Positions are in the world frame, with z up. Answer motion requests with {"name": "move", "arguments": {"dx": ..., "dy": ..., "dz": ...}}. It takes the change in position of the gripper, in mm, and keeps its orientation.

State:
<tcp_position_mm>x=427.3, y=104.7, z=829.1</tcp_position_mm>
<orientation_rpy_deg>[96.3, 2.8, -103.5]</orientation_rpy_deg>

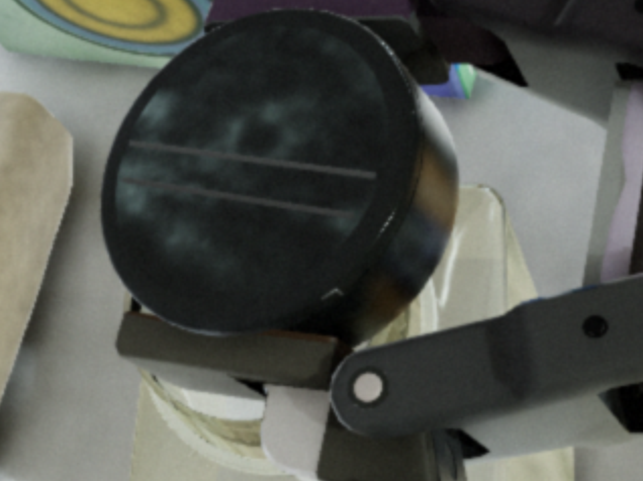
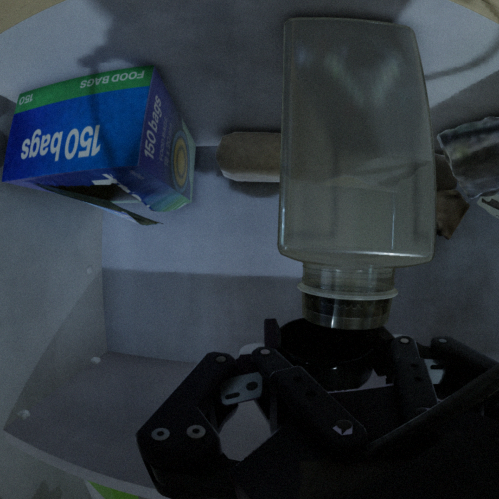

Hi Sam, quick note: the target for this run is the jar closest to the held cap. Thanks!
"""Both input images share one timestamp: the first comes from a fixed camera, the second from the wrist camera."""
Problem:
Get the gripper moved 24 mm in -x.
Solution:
{"name": "move", "arguments": {"dx": -24.0, "dy": 0.0, "dz": 0.0}}
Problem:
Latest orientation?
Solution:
[96.3, 2.8, -103.5]
